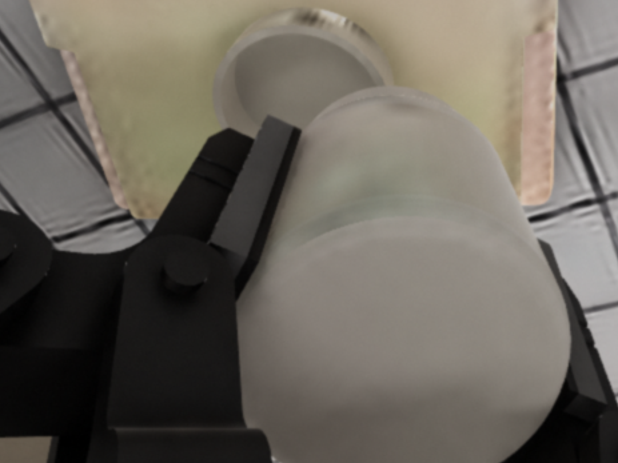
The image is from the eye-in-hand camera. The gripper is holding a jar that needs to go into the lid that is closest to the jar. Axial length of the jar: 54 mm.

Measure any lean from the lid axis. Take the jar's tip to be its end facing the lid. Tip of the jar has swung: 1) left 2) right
1

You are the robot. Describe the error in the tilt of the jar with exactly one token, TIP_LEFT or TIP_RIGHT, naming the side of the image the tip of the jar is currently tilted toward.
TIP_LEFT

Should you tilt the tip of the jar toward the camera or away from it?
toward

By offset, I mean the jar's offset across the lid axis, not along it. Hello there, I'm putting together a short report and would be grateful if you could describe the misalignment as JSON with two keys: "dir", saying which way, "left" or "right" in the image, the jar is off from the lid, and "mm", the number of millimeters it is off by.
{"dir": "right", "mm": 24.6}

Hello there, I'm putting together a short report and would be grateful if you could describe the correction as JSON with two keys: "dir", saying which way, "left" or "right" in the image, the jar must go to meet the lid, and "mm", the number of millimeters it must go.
{"dir": "left", "mm": 24.6}
